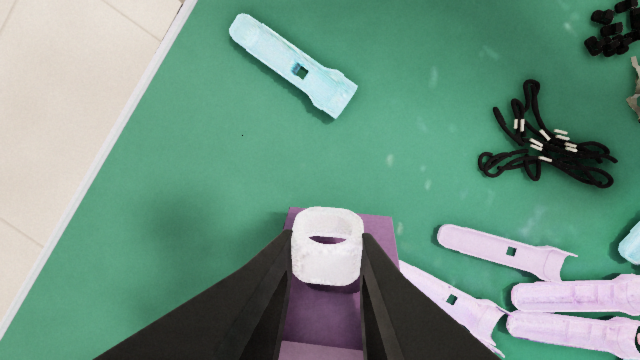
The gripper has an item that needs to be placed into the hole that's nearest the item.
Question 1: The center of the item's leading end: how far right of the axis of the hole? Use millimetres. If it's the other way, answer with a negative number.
-3.5
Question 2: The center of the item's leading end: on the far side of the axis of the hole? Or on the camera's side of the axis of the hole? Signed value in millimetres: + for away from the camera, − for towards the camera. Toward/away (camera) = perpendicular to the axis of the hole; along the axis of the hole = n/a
-9.7
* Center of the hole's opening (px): [334, 264]
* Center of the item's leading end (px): [326, 257]
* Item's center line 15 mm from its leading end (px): [328, 228]
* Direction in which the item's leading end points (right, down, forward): [-0.02, 0.85, 0.52]
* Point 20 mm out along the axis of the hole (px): [338, 230]
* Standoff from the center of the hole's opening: 14.2 mm
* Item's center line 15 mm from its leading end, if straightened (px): [329, 228]
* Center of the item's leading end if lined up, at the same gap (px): [337, 241]
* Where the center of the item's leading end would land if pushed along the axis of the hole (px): [324, 281]
